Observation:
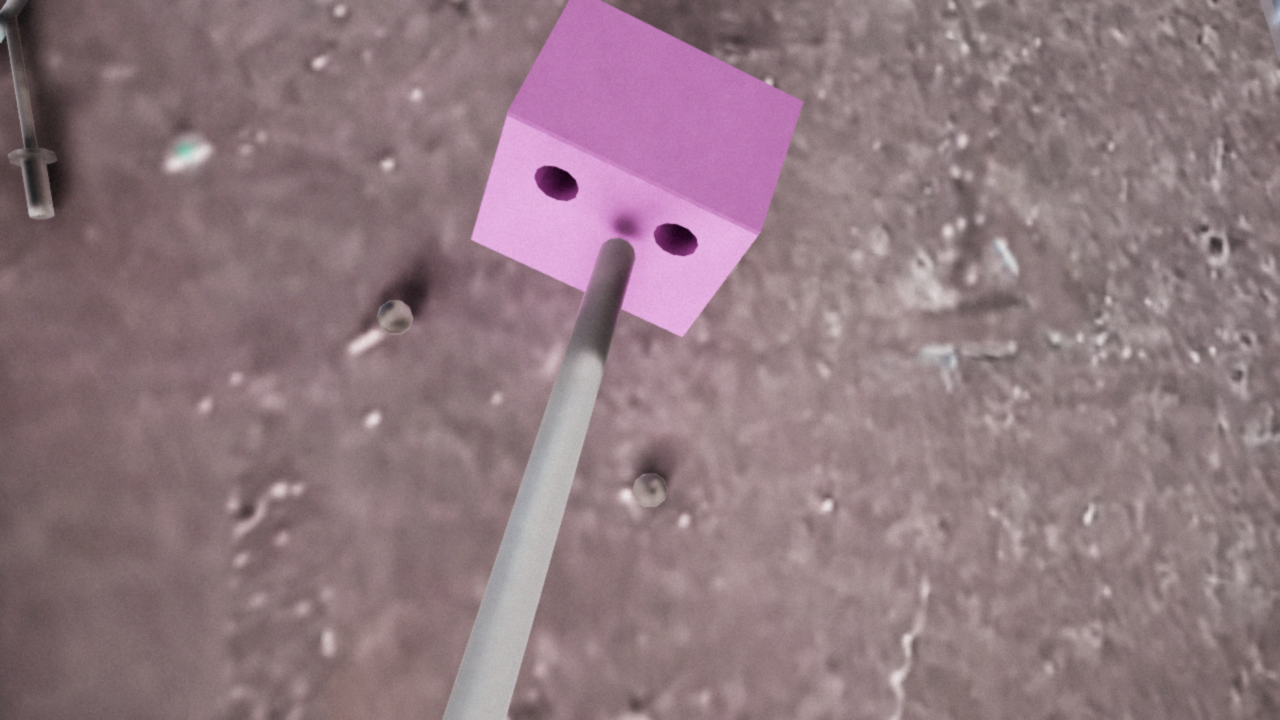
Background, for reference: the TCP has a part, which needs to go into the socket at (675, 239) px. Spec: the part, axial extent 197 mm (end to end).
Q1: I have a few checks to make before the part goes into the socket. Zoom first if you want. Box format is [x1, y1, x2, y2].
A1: [470, 200, 760, 490]
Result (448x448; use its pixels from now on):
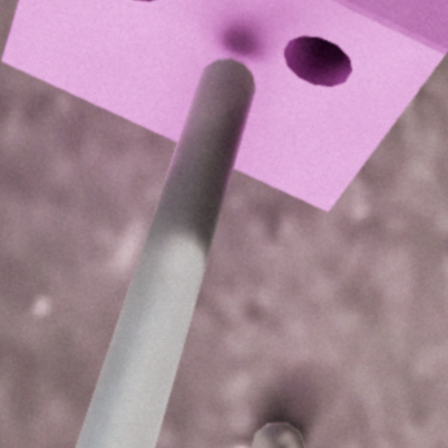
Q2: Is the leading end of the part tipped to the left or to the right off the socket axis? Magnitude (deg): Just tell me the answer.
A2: Left, 4°
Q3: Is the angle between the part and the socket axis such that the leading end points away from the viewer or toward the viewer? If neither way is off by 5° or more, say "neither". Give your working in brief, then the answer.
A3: If it were straight, the part would be seen about 53° from end-on
It's seen about 42° from end-on
Its tail end leans 53 - 42 = 11° toward the viewer, so its leading end points away from the viewer
=> Away
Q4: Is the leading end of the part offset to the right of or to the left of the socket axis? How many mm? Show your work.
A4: Leading end at [230, 72], socket at [317, 61]
Gap along the axis ≈ 3.3 mm
Pushed straight in, it lands at [241, 46]
Its miss has a component of 76.1 px to the left
Scale that way ≈ 10.83 px/mm
Offset = 76.1 / 10.83 = 7.0 mm
=> Left, 7.0 mm
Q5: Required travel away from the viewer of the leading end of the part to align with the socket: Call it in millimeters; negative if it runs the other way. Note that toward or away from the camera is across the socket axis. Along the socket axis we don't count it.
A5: -2.2
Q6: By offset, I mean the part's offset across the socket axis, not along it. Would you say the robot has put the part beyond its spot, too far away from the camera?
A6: Yes
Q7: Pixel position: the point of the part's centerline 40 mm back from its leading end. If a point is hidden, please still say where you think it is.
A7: [124, 420]
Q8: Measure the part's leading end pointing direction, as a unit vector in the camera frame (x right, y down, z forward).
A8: [0.18, -0.72, 0.67]
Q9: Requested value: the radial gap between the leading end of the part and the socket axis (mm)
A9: 7.3 mm
